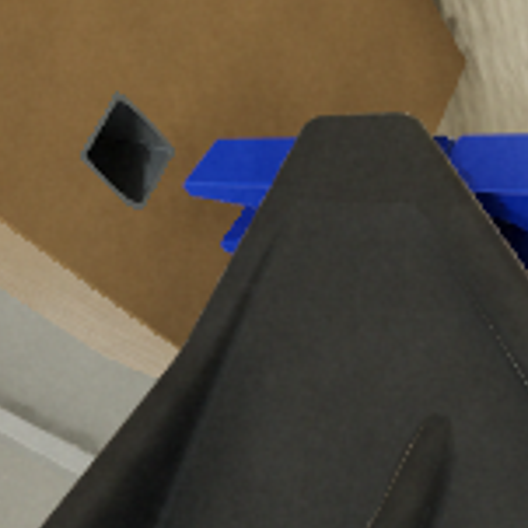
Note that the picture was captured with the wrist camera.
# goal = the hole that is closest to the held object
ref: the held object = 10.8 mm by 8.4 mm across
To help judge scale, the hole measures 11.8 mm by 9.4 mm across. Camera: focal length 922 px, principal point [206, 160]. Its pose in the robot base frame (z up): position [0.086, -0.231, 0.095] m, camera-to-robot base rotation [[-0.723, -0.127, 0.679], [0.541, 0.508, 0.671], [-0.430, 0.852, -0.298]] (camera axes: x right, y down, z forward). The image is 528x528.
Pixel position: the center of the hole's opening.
[129, 153]
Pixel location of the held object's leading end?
[219, 196]
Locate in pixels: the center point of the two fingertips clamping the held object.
[392, 151]
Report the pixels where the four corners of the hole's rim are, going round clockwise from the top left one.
[119, 96], [172, 147], [138, 208], [82, 159]
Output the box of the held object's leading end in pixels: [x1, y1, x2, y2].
[180, 137, 255, 253]
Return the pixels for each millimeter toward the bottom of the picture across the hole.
7.8
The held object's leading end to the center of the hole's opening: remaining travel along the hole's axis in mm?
17.8 mm
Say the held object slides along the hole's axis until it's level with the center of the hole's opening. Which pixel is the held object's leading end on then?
[116, 174]
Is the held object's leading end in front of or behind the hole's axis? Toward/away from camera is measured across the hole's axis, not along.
in front
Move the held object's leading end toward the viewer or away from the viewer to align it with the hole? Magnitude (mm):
1.5 mm away
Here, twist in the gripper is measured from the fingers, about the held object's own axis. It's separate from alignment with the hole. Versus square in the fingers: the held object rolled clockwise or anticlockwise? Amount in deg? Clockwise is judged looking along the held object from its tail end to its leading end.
17° clockwise
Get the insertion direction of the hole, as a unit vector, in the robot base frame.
[1.00, 0.00, 0.00]
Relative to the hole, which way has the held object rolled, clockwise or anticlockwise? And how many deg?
17° clockwise
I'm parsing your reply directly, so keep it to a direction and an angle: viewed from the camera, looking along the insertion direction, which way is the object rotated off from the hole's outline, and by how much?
clockwise 17°
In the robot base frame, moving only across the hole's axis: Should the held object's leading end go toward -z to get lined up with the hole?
yes
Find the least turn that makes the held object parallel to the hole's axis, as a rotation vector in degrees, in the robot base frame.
[0, 8, -3]
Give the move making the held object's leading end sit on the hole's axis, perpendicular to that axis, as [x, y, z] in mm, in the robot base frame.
[0.0, 0.2, -3.3]
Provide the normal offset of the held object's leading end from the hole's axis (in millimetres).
3.3
